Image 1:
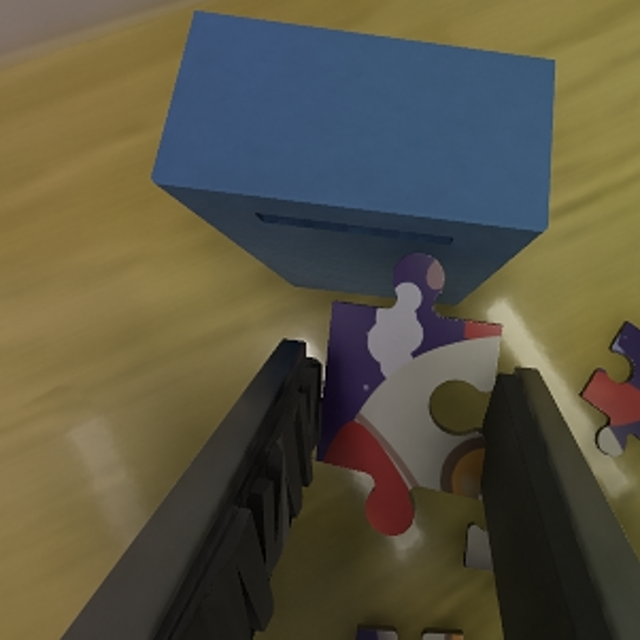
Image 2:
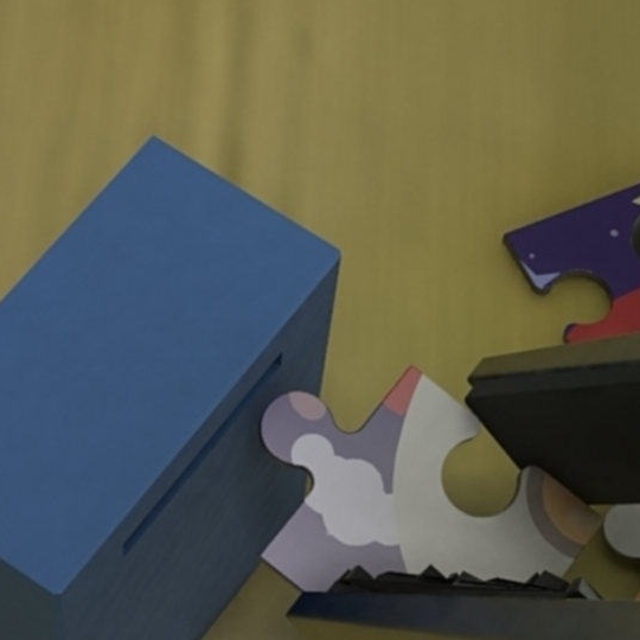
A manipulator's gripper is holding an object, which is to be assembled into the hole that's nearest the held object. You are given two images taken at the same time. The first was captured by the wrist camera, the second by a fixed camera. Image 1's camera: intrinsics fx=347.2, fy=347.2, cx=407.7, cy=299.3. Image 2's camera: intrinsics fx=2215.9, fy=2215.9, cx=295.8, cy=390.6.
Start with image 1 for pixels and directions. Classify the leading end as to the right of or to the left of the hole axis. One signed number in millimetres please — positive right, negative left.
11
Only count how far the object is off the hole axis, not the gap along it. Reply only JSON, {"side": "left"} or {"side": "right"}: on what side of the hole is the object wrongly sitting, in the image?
{"side": "right"}
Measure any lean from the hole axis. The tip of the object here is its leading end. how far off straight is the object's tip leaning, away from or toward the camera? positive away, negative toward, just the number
-14°
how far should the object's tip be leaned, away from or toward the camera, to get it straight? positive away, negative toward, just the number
+14°
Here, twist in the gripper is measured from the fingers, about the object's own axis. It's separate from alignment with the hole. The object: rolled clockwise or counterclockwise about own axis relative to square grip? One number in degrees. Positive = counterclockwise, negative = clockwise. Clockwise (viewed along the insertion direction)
12
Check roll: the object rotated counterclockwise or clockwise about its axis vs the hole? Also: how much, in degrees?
counterclockwise, 13°
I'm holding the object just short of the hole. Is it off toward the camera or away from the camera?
It's off away from the camera.
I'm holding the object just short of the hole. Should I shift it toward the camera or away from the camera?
I should shift it toward the camera.
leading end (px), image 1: (422, 252)
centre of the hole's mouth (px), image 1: (356, 229)
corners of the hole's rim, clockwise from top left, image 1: (253, 212), (454, 237), (450, 245), (262, 222)
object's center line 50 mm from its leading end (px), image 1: (388, 525)
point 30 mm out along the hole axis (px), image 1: (328, 420)
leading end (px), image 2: (267, 406)
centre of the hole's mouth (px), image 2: (204, 452)
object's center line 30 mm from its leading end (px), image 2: (461, 561)
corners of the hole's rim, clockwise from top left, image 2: (282, 350), (280, 366), (123, 558), (122, 544)
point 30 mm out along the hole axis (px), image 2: (417, 591)
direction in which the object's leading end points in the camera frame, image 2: [-0.78, -0.62, 0.02]
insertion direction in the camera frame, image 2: [-0.82, -0.52, 0.23]
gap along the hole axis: 1 mm
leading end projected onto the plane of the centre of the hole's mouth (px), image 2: (258, 400)
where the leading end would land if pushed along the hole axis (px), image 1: (422, 245)
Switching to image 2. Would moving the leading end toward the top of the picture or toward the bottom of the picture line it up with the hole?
down
